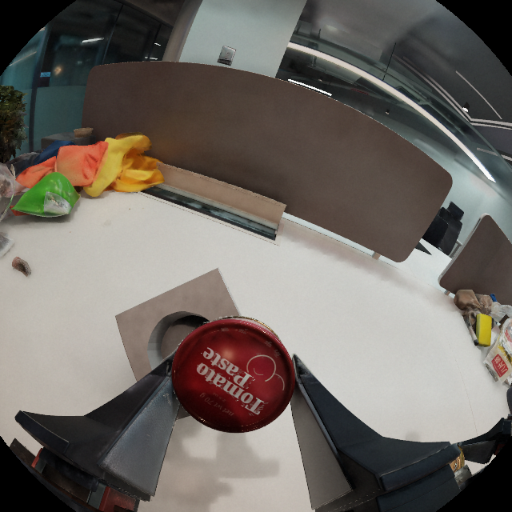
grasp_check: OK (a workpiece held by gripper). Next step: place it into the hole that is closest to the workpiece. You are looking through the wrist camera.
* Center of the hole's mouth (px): (185, 353)
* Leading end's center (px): (238, 362)
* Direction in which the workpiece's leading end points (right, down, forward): [0.00, 0.27, 0.96]
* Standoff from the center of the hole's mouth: 14.5 mm
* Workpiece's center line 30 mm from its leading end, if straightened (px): (233, 369)
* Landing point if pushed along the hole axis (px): (240, 359)
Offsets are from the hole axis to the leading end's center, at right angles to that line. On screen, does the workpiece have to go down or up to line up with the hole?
Up
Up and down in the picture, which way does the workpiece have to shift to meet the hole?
Up
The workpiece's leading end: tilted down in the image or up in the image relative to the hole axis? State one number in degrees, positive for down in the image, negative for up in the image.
-6
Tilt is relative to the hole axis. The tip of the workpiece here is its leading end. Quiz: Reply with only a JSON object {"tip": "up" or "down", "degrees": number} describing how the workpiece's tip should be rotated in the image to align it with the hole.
{"tip": "down", "degrees": 6}
